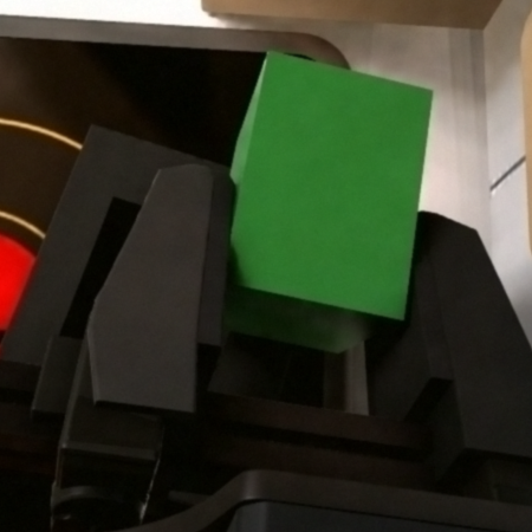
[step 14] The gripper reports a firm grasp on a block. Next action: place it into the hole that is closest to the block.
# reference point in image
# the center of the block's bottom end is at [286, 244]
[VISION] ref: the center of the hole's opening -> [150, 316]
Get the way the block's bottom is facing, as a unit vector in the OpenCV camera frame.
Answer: [-0.17, 0.29, 0.94]
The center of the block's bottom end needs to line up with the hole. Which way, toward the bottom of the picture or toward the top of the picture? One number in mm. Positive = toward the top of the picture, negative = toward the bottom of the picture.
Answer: -13
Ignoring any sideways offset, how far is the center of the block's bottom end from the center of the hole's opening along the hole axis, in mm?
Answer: Hard to tell when looking along the axis: roughly 0 to 16 mm. A side view would help.
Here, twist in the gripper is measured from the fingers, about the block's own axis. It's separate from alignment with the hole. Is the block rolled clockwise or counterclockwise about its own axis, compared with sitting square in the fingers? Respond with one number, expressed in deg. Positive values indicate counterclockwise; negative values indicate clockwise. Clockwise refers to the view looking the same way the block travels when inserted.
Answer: -3
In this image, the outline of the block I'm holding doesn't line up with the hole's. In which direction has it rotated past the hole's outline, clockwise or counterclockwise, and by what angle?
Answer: Counterclockwise, 7°.
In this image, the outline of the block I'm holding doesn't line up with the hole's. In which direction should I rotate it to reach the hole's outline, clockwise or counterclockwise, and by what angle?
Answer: Clockwise, 7°.
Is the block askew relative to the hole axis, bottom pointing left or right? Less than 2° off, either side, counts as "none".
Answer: Left
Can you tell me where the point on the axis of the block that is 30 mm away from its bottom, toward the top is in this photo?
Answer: [320, 197]
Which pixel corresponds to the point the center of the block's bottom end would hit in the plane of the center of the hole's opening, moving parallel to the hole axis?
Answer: [284, 250]
